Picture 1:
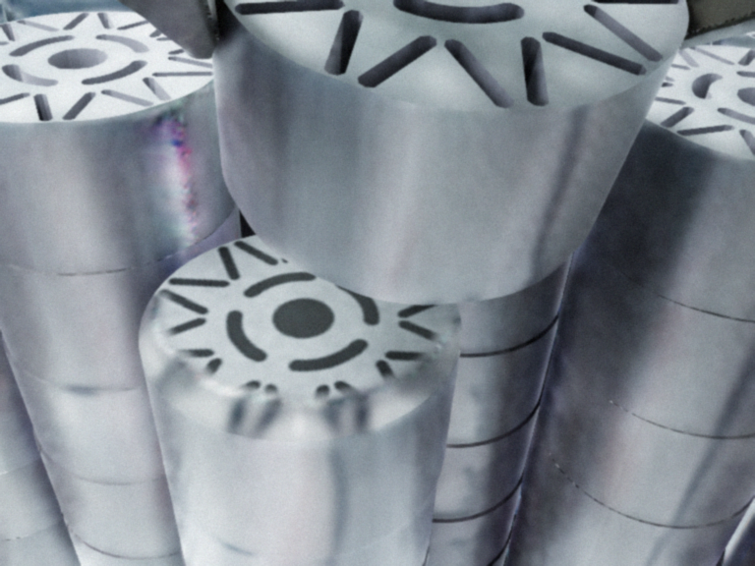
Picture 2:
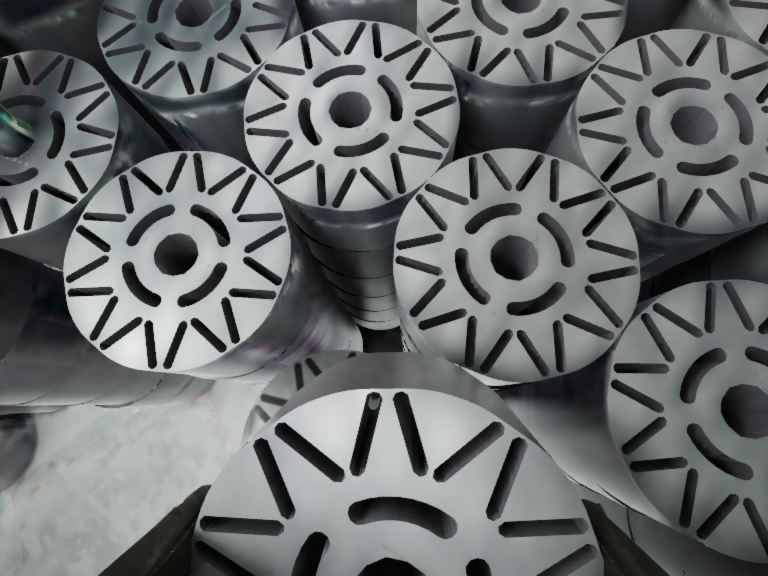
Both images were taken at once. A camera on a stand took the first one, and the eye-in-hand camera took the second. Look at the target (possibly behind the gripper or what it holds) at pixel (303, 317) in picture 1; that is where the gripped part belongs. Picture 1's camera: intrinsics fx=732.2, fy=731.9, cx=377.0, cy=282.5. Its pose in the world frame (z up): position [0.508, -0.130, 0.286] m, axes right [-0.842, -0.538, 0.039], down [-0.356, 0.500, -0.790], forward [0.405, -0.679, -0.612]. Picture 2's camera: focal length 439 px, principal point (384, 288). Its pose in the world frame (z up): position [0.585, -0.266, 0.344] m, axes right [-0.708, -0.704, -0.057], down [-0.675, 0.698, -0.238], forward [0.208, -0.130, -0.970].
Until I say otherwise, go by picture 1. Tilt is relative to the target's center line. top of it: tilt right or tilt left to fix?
left
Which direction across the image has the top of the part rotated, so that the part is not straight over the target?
Right
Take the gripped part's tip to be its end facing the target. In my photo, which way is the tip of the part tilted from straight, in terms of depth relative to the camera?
Away from the camera
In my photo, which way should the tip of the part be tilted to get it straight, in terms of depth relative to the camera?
Toward the camera
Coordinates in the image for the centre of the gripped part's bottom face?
(413, 153)
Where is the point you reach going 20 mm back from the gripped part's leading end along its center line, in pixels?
(428, 68)
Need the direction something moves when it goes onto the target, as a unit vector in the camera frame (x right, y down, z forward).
[-0.04, 0.79, 0.61]
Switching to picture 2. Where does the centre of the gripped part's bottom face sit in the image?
(395, 490)
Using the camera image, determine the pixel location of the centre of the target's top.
(339, 450)
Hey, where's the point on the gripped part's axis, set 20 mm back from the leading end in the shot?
(394, 532)
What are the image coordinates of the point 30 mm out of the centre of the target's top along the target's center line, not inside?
(323, 463)
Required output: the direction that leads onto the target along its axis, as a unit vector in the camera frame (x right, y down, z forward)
[0.06, 0.24, 0.97]
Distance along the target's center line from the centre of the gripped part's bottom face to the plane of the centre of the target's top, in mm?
43.6 mm
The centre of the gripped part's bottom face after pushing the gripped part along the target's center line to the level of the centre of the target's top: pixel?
(399, 465)
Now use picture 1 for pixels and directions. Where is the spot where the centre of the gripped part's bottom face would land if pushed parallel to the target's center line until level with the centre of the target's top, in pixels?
(400, 320)
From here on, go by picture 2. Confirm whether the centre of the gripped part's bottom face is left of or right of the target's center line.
right
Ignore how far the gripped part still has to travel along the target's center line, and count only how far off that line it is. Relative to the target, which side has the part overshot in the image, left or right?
Right
